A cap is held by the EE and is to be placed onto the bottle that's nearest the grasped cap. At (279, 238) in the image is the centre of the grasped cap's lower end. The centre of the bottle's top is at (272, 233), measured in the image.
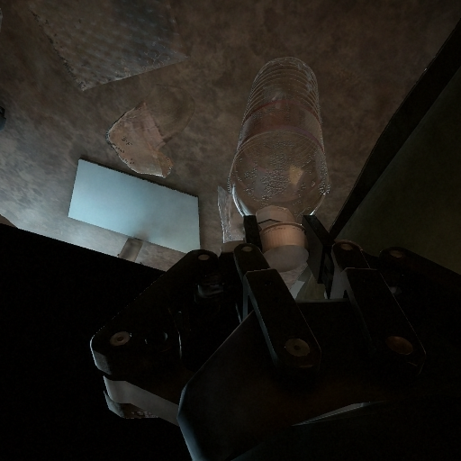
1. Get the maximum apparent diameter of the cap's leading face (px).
55 px

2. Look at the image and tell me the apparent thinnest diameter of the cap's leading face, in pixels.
31 px

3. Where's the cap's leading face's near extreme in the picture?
(281, 221)

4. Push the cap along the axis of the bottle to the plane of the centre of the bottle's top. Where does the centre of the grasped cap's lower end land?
(280, 231)

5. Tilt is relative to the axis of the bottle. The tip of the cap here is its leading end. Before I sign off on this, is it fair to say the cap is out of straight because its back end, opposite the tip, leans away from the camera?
Yes

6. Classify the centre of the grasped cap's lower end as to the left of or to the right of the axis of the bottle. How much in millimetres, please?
Right, 4 mm

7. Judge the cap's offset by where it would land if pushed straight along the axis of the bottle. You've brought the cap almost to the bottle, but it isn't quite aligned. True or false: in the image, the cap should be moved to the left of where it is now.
True

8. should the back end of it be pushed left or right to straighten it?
left

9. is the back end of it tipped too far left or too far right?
right

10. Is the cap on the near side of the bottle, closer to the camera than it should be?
Yes
